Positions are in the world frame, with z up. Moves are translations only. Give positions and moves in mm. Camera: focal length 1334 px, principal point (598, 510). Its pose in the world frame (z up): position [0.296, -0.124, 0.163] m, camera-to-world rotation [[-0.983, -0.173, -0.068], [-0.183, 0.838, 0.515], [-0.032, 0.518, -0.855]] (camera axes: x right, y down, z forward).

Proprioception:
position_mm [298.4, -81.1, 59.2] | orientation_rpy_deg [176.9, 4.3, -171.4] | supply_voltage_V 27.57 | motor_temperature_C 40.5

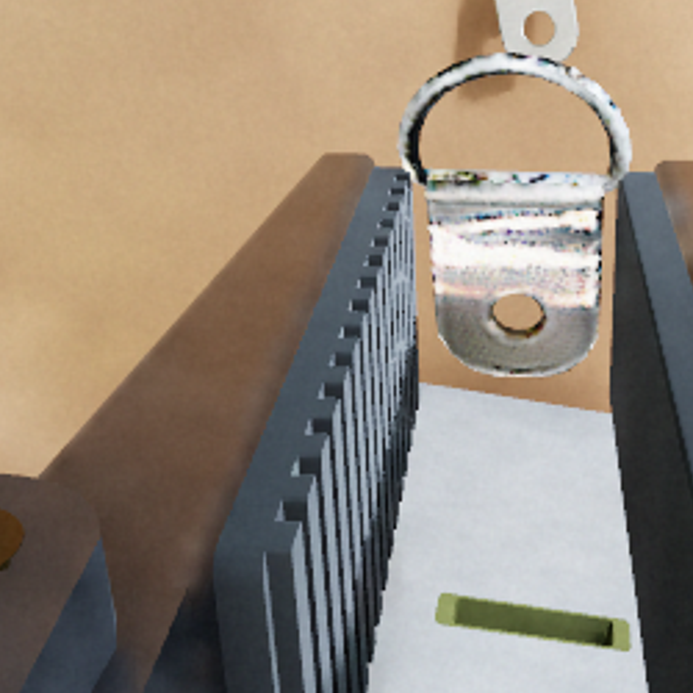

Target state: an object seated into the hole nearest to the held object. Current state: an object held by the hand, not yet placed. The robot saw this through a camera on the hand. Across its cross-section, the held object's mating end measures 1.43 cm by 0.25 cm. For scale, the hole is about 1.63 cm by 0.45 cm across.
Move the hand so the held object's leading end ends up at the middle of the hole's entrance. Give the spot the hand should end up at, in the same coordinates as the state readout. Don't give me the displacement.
[292.7, -54.2, 59.3]
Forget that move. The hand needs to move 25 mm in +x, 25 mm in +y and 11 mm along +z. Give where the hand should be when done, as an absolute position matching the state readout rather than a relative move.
[323.4, -56.1, 70.2]
